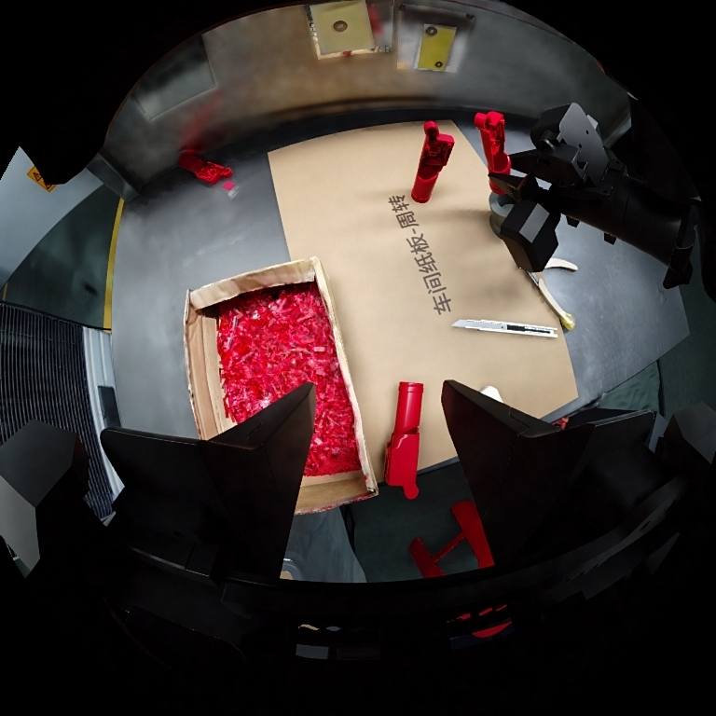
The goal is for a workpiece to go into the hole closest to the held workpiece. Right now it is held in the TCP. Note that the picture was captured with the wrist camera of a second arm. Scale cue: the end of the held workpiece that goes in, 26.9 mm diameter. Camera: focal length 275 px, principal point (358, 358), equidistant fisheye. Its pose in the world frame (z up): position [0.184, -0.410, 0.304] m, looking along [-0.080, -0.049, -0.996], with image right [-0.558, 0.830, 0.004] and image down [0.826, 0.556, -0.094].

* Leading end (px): (500, 186)
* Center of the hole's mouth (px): (508, 200)
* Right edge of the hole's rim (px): (519, 199)
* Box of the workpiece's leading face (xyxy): [489, 178, 510, 195]
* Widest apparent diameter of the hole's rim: 23 px
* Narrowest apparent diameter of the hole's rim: 18 px
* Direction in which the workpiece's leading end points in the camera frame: [0.46, 0.01, 0.89]
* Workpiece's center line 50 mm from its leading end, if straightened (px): (493, 159)
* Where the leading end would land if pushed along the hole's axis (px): (501, 193)
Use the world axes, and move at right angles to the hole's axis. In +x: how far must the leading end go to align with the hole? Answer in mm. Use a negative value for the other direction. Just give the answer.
+7.3
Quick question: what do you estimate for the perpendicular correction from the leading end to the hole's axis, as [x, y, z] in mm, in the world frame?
[7.3, 11.2, 3.4]
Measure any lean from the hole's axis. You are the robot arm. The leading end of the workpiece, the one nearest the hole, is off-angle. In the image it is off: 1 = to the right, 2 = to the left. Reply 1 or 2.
2
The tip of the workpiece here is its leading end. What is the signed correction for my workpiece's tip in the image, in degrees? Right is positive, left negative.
5°
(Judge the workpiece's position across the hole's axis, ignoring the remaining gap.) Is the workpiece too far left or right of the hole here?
left
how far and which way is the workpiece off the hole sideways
7.4 mm left
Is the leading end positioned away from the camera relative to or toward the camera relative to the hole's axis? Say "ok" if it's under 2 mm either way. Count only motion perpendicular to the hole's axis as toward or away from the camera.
Away
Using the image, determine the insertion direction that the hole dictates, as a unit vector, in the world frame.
[-0.30, 0.45, -0.84]
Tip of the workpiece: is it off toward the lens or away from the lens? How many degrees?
Away from the lens, 4°
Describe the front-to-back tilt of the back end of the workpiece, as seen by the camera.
Leaning toward the camera
